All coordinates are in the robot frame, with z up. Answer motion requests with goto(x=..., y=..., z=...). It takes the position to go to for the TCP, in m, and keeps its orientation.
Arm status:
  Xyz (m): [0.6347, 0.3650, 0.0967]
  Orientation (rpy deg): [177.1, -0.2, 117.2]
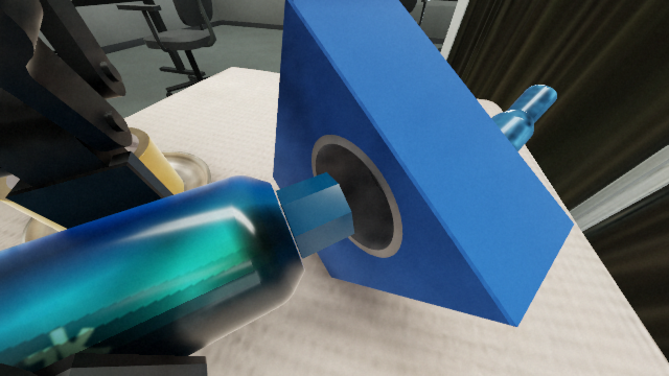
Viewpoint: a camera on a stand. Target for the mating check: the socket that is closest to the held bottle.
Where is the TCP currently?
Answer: [0.6347, 0.3650, 0.0967]

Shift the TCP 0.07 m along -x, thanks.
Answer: goto(x=0.5647, y=0.3650, z=0.0967)

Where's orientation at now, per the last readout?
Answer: [177.1, -0.2, 117.2]
